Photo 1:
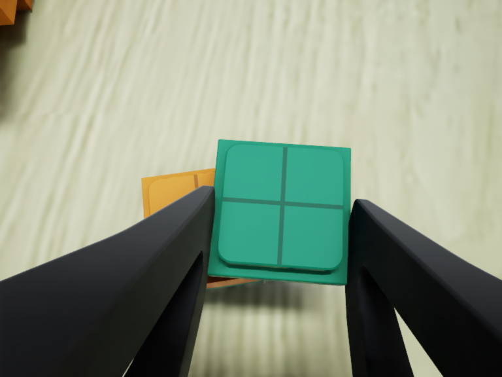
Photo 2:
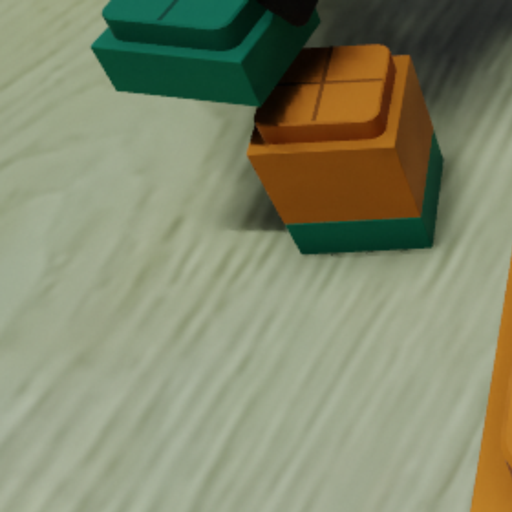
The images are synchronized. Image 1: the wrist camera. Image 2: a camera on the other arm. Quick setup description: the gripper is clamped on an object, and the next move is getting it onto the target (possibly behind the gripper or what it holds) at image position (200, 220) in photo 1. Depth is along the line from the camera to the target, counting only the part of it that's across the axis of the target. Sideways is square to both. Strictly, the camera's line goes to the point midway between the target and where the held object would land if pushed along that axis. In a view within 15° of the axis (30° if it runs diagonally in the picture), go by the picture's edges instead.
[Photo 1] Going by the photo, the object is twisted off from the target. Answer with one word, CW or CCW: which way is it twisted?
CW
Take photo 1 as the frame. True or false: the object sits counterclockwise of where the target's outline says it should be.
False.
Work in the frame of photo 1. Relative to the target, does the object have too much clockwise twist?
Yes.
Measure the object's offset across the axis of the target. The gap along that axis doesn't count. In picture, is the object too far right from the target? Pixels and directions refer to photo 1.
Yes
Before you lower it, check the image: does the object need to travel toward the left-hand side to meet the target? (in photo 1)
Yes
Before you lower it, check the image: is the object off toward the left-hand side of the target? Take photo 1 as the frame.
No
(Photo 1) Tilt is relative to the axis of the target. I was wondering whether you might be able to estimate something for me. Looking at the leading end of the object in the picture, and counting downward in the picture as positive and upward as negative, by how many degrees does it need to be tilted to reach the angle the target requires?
+3°
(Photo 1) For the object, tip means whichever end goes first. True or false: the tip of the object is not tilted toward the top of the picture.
False
